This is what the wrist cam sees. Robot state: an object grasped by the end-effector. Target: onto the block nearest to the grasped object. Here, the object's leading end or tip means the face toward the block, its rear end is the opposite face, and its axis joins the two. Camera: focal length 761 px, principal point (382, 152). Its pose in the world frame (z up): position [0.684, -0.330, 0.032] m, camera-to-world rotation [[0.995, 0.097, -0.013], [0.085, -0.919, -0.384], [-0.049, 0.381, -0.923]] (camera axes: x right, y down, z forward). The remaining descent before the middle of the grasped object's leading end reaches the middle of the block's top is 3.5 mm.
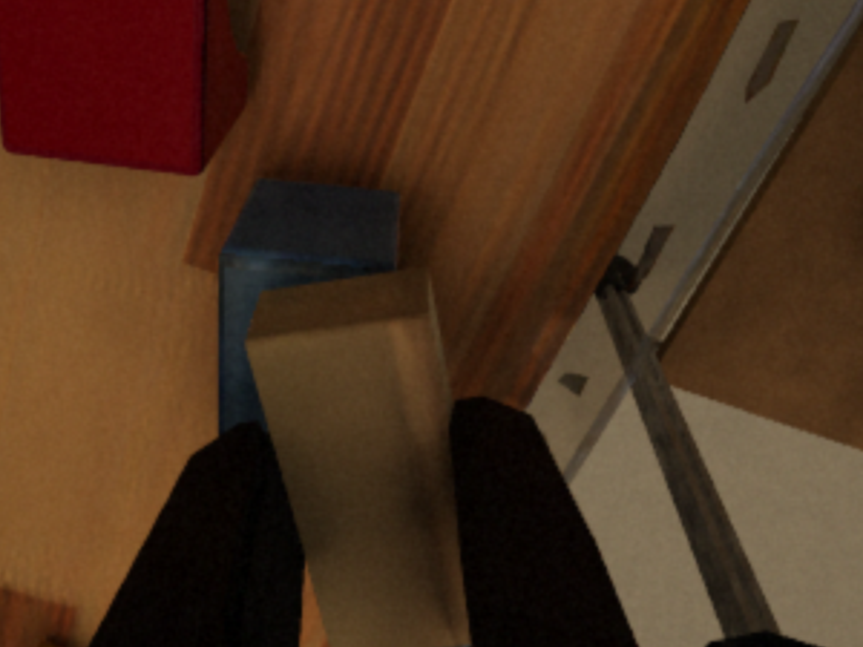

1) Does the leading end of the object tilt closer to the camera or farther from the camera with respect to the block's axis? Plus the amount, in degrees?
farther, 3.5 degrees
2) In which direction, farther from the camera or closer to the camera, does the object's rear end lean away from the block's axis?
closer
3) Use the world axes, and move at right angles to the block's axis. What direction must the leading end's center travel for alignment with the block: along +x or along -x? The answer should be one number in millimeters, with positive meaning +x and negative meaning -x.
-14
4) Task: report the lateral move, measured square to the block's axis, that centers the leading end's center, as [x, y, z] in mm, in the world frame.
[-13.8, -0.4, 0.0]
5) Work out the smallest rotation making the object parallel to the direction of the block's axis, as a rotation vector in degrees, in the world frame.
[4, 0, 0]
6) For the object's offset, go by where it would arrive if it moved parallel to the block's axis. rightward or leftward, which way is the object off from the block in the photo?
rightward
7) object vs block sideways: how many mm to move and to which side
14 mm, left
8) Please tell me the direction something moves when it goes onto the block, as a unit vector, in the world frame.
[0.00, 0.00, -1.00]
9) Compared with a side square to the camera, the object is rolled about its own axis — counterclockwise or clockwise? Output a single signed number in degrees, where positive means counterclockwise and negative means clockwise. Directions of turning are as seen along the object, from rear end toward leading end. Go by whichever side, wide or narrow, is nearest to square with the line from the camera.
13.6
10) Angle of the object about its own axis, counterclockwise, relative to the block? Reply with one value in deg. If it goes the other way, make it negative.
15.6
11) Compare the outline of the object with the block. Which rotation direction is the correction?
Clockwise
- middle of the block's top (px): (298, 418)
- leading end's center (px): (380, 440)
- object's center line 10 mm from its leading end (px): (377, 486)
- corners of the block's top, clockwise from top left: (214, 253), (398, 272), (367, 556), (214, 539)
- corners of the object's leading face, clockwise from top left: (260, 288), (427, 264), (484, 573), (340, 588)
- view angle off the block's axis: 42.6 degrees
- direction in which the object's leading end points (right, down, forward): [0.04, -0.32, 0.95]
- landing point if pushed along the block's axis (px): (381, 424)
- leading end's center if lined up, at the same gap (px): (294, 433)
